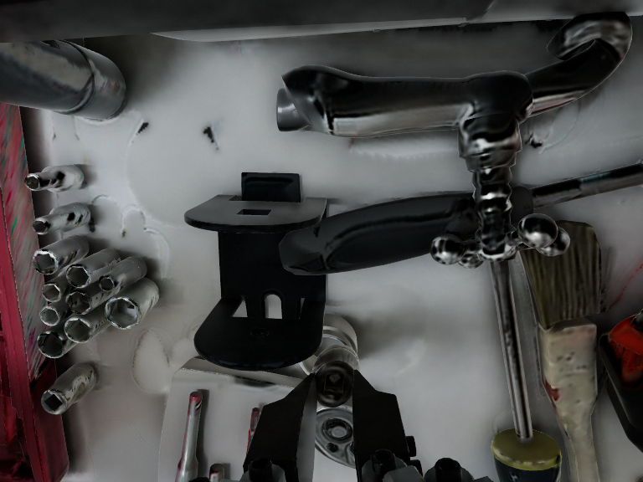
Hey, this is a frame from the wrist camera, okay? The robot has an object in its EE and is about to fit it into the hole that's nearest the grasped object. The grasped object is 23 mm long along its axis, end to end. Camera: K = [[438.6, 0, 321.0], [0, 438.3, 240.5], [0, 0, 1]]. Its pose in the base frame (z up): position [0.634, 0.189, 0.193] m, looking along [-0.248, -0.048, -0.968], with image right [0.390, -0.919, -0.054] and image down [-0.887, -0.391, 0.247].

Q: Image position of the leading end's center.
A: [336, 367]
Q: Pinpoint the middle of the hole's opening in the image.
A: [326, 358]
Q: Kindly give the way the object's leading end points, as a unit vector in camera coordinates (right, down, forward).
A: [0.06, -0.05, 1.00]
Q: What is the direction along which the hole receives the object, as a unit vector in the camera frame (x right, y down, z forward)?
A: [0.05, -0.25, 0.97]
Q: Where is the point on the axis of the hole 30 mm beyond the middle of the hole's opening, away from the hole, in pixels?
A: [322, 399]
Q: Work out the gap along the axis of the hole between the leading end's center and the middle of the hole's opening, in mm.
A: 11
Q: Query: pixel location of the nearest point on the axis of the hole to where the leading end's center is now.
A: [325, 371]
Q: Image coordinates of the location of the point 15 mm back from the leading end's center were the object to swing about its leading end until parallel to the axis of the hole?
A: [335, 388]
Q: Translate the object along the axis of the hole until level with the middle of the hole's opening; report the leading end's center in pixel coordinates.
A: [337, 354]
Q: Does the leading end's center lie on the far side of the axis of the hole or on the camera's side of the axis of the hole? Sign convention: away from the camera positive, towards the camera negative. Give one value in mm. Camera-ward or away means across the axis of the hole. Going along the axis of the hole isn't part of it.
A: -2
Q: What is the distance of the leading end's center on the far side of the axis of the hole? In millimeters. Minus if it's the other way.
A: -2
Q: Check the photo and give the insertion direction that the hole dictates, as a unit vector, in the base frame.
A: [0.00, 0.00, -1.00]
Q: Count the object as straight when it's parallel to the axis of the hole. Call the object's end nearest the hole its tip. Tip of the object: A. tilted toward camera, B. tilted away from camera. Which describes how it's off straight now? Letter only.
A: B
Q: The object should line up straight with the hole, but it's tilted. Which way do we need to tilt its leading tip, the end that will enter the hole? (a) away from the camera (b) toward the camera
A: b
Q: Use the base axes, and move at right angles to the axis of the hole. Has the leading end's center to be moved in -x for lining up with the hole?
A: Yes
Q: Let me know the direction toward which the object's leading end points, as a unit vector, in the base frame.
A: [-0.18, -0.09, -0.98]
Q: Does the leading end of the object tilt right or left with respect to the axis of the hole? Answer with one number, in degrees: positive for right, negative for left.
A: 1
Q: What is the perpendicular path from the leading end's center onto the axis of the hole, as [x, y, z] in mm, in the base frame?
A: [-3.6, 3.5, 0.0]
